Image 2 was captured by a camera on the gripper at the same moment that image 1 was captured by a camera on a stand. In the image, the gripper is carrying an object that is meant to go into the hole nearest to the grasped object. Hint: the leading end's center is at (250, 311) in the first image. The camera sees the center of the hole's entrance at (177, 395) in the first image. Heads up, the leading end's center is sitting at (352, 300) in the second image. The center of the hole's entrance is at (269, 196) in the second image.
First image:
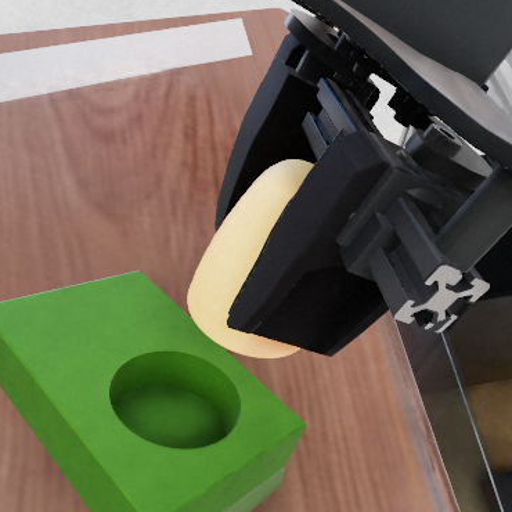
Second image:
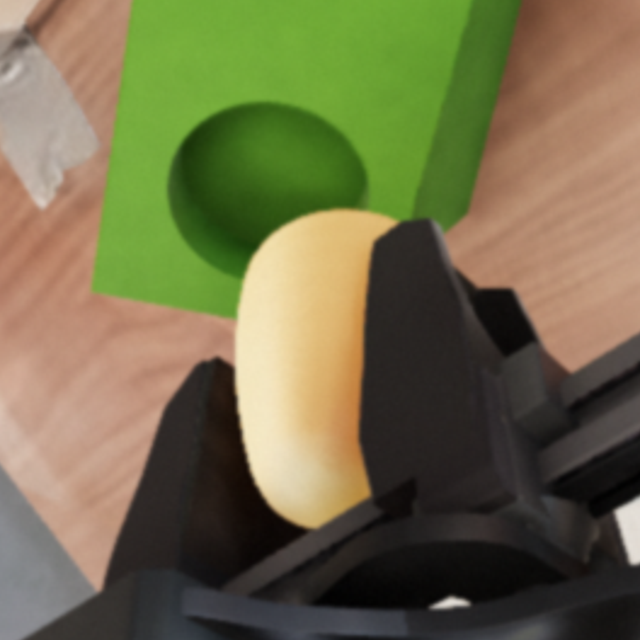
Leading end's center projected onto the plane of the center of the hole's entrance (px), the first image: (225, 380)
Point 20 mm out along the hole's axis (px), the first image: (193, 340)
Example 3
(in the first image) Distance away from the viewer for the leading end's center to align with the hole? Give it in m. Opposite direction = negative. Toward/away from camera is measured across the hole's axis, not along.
-0.0114
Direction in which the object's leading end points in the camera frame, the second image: [0.06, -0.48, 0.88]
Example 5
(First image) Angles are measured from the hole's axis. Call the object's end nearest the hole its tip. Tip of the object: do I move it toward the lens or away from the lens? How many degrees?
Toward the lens, 7°
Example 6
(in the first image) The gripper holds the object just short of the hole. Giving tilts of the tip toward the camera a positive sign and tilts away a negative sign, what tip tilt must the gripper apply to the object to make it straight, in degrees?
+7°
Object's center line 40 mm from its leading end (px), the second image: (319, 481)
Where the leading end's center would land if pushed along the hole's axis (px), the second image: (352, 226)
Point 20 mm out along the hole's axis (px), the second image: (259, 248)
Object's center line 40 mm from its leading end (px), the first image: (300, 182)
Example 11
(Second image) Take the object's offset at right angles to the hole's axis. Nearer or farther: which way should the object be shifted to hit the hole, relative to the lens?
Nearer
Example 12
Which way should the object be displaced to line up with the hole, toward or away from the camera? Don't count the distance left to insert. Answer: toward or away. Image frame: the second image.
toward
